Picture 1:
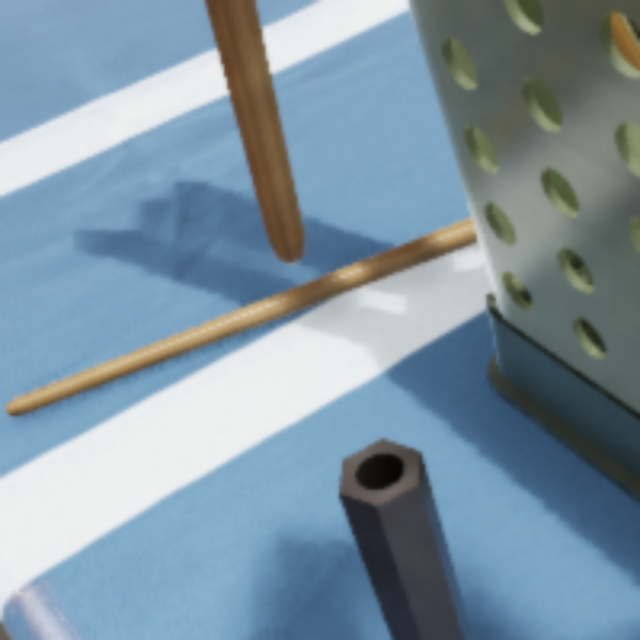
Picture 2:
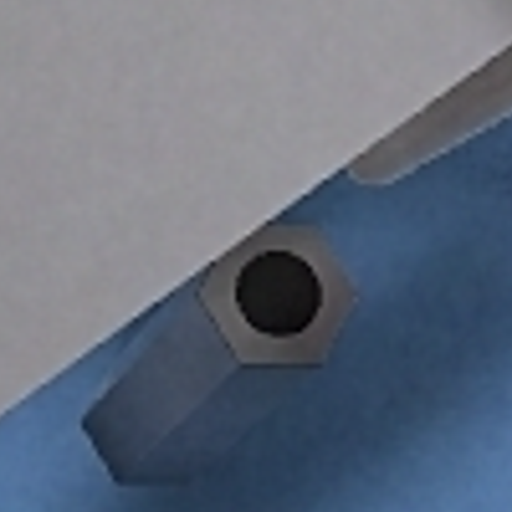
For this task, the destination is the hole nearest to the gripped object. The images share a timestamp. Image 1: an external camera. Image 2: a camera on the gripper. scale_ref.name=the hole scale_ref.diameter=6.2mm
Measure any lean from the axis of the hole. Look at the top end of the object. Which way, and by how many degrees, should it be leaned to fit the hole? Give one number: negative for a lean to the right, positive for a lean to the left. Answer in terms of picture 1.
+4°
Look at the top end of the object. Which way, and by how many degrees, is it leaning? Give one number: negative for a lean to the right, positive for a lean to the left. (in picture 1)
-4°
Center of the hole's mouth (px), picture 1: (379, 471)
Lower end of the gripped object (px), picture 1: (291, 258)
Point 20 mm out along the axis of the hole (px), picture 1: (341, 352)
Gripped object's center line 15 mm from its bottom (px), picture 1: (260, 128)
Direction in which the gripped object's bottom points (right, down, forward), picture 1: [0.05, 0.70, 0.71]
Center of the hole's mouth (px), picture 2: (278, 293)
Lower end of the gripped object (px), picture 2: (365, 162)
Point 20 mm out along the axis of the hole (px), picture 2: (336, 235)
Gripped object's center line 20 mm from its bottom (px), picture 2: (443, 112)
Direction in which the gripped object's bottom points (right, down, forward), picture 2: [-0.22, 0.14, 0.97]
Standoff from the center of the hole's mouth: 34 mm
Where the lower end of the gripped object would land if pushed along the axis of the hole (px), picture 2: (263, 270)
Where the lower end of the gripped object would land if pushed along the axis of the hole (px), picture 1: (366, 478)
